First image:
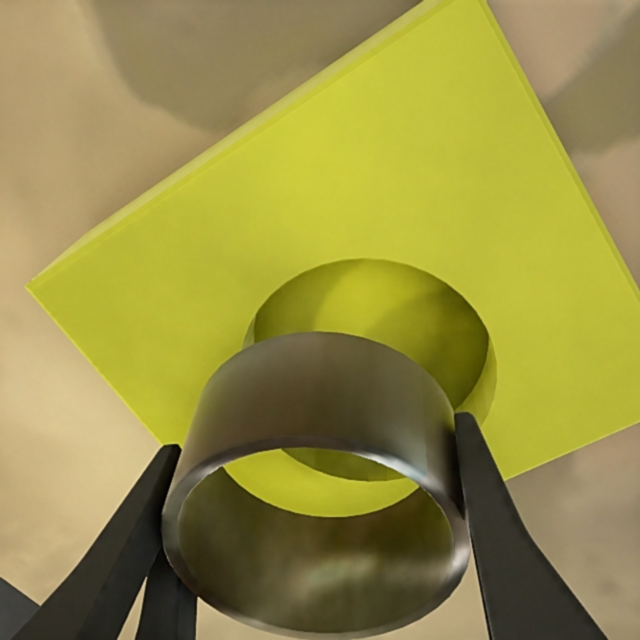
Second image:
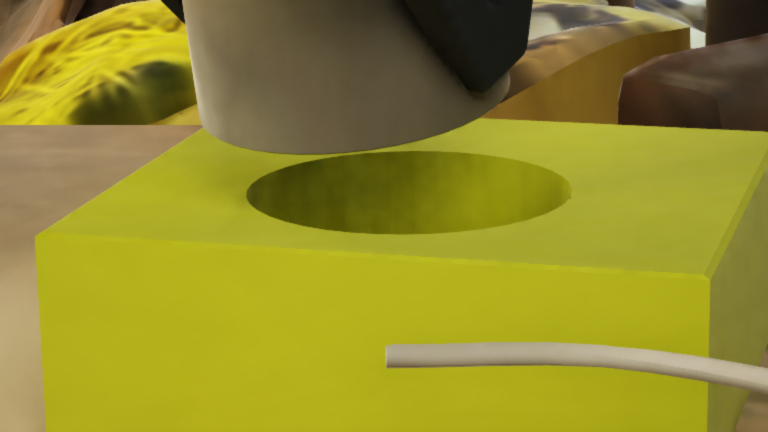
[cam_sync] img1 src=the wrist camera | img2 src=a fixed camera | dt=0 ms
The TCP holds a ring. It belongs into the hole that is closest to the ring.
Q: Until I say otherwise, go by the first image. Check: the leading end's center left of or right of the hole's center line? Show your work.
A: Leading end at (324,437), hole at (366,378)
Gap along the axis ≈ 16.2 mm
Pushed straight in, it lands at (331,397)
Its miss has a component of 32.4 px left
Scale that way ≈ 4.36 px/mm
Offset = 32.4 / 4.36 = 7.4 mm
Answer: Left
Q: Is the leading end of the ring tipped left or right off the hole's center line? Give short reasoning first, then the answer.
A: Leading end at (324,437)
20 mm back along its center line: (317,510)
If it were straight, that would be at (314,498)
The difference has a component of 4.3 px right
At about 5.3 px/mm, that's 4.3 / 5.3 = 0.8 mm
Its rear end leans asin(0.8 / 20) = 2° that way, so its leading end points left
Answer: Left
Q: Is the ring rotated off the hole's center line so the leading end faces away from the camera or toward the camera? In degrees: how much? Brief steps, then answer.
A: Leading end at (324,437)
20 mm back along its center line: (317,510)
If it were straight, that would be at (314,498)
The difference has a component of 11.8 px away from the camera
At about 4.18 px/mm, that's 11.8 / 4.18 = 2.8 mm
Its rear end leans asin(2.8 / 20) = 8° that way, so its leading end points toward the camera
Answer: Toward, 8°
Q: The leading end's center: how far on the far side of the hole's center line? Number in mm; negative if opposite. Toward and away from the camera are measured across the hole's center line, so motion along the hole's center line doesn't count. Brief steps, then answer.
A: The first image: leading end at (324,437), hole at (366,378)
The second image: leading end at (354,99), hole at (408,189)
Let g be the gap along the axis, d the offset away from the first image's camera, and s the offset to the right in the first image
s ≈ -7.4 mm
In the first image it looks 13.3 mm out along the axis: 0.5 g + 0.86 d + 0.04 s = 13.3
In the second image it looks 16.3 mm out along the axis: 0.97 g - 0.15 d - 0.21 s = 16.3
Solving: g = 16.2 mm, d = 6.4 mm
Answer: 6.4
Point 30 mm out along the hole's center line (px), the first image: (359,457)
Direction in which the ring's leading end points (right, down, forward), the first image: [0.07, -0.56, 0.83]
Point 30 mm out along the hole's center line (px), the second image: (406,24)
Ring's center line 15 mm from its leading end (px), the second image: (345,19)
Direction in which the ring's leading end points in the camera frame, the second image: [0.11, 0.92, 0.37]
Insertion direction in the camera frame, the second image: [0.02, 0.96, 0.27]
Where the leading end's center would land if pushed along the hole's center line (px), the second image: (356,187)
